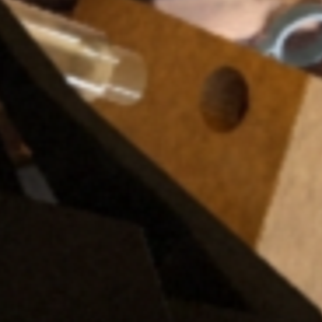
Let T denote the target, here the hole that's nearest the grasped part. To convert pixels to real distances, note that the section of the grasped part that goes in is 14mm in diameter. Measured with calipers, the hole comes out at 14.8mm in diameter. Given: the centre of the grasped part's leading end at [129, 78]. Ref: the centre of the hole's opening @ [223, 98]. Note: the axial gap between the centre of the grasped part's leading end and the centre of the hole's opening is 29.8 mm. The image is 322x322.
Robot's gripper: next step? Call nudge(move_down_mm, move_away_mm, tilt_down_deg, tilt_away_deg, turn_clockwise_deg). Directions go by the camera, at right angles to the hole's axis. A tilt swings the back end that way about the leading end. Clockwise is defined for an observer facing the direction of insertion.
nudge(-3.2, 1.7, -1, 1, 0)
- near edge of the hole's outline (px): [248, 108]
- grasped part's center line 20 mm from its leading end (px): [56, 53]
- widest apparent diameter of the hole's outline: 68 px
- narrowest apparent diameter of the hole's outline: 49 px
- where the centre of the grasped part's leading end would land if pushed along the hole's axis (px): [225, 115]
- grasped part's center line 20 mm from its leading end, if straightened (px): [56, 51]
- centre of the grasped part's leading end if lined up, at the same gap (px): [128, 61]
